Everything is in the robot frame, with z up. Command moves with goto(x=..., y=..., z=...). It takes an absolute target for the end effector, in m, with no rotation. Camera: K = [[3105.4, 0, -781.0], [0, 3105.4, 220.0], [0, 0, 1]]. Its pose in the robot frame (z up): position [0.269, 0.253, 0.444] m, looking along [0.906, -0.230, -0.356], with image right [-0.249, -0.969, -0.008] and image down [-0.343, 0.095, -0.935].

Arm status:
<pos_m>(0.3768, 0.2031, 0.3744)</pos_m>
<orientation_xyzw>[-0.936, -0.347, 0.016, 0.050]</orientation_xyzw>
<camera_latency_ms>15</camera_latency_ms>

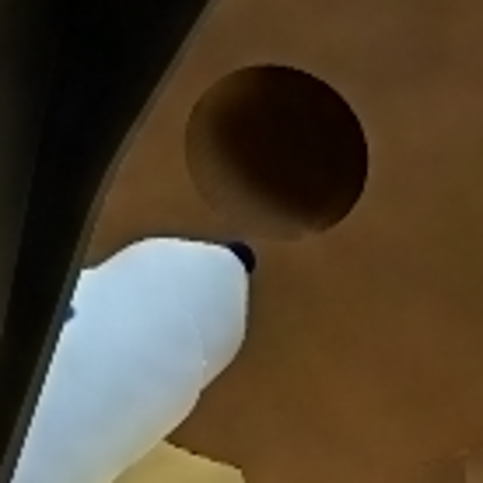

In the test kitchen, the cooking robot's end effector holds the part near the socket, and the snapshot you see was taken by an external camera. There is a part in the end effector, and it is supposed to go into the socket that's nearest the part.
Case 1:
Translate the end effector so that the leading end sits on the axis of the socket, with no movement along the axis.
goto(x=0.3779, y=0.2040, z=0.3780)
